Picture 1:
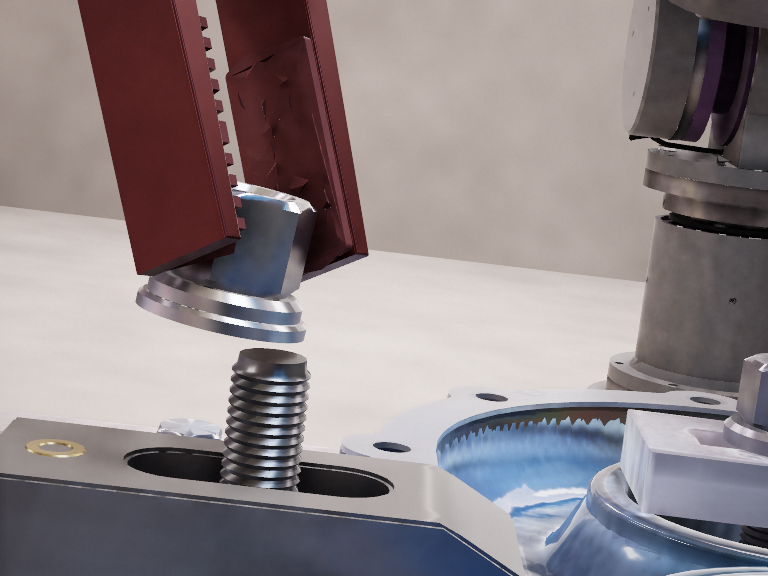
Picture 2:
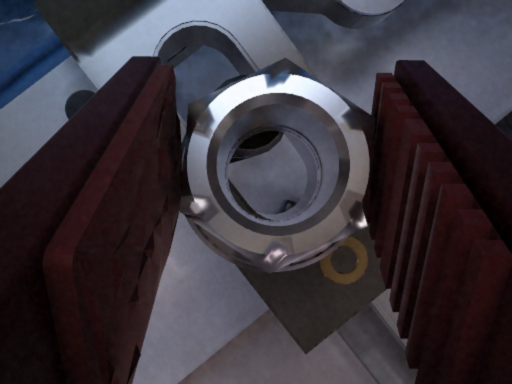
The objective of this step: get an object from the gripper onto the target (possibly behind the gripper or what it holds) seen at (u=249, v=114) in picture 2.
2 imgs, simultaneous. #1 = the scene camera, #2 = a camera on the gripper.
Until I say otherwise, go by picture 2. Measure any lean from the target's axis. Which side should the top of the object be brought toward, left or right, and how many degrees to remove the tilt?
Right, 7°

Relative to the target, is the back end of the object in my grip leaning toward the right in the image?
No

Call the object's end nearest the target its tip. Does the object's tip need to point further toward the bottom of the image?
No

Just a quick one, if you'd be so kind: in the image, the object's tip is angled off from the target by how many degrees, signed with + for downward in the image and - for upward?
+3°

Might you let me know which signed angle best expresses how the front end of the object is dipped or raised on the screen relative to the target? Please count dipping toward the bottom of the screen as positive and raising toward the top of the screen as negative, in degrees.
+3°

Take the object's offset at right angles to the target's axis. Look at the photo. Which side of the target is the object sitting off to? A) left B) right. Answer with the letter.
B

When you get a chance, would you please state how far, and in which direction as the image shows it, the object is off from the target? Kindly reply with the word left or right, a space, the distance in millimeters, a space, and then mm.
right 3 mm

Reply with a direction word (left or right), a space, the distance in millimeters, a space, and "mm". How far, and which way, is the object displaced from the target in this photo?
right 3 mm

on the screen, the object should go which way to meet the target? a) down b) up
b

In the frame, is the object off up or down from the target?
down
